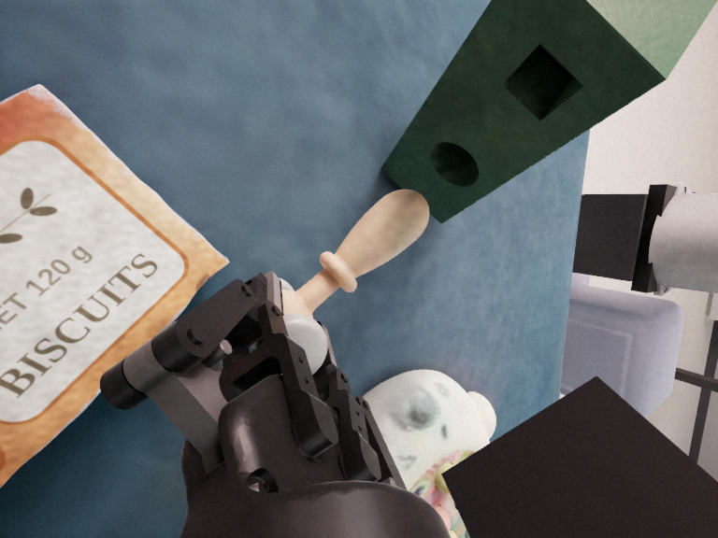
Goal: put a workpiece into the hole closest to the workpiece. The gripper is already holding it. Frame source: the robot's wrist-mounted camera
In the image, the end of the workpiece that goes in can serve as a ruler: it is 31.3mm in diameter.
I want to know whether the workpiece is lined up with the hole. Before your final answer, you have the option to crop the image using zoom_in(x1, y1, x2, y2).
zoom_in(240, 70, 540, 370)
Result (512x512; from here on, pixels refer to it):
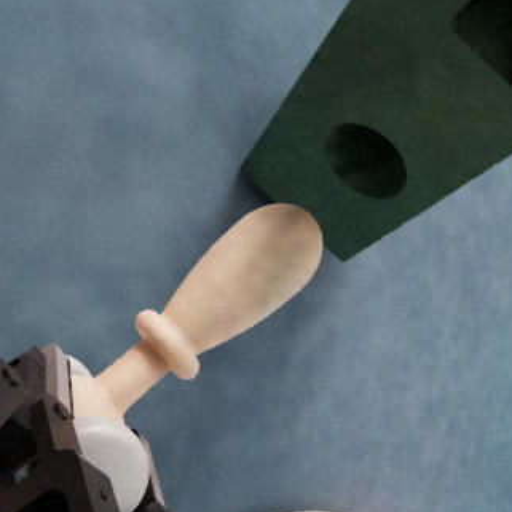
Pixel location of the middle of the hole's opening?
(364, 162)
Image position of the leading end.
(311, 219)
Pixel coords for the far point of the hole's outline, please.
(346, 184)
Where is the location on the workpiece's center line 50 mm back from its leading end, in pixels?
(203, 312)
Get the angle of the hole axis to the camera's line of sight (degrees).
52 degrees
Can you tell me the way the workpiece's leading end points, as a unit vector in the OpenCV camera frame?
[0.75, -0.65, 0.13]
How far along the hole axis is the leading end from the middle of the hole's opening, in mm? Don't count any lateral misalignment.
28.1 mm
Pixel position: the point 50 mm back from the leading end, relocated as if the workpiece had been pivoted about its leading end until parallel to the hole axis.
(223, 324)
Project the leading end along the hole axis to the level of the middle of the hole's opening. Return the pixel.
(355, 166)
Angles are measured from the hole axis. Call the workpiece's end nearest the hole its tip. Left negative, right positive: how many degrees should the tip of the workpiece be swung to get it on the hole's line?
-9°
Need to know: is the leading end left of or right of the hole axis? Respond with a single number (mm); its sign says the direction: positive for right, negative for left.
-1.6
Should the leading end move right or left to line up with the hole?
right
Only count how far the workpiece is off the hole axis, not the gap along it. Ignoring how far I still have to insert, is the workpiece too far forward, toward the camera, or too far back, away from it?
It's too far back.
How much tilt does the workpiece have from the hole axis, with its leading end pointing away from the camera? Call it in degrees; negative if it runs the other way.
-8
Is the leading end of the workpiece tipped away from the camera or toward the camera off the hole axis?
toward
